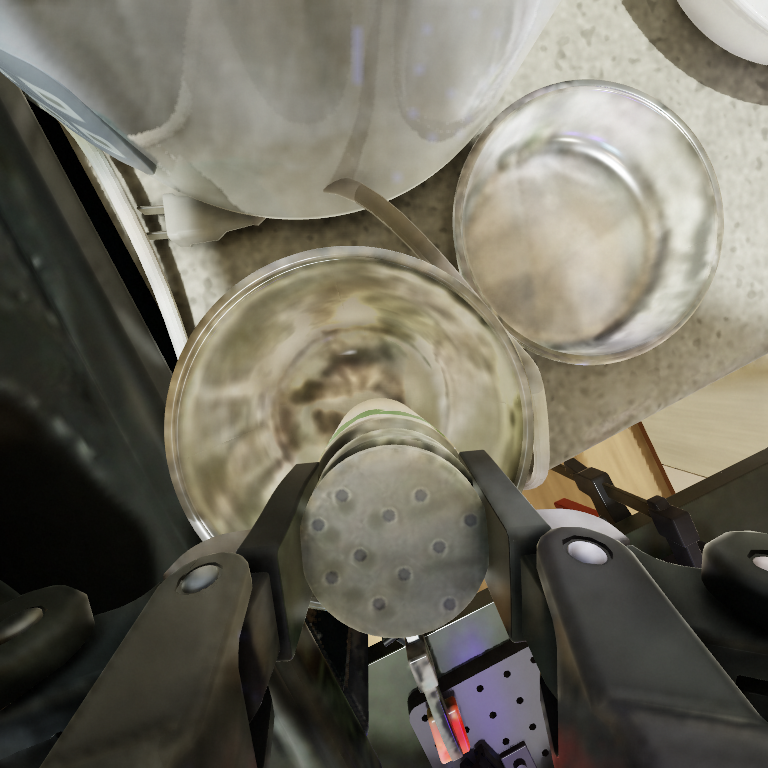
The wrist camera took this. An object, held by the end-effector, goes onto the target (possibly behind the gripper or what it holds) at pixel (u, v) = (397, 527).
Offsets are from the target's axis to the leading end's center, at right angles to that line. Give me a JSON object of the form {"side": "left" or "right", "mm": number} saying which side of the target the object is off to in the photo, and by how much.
{"side": "left", "mm": 0.9}

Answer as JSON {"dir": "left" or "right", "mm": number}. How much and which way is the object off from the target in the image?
{"dir": "left", "mm": 0.9}

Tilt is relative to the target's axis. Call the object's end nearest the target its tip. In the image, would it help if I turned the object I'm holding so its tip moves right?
No
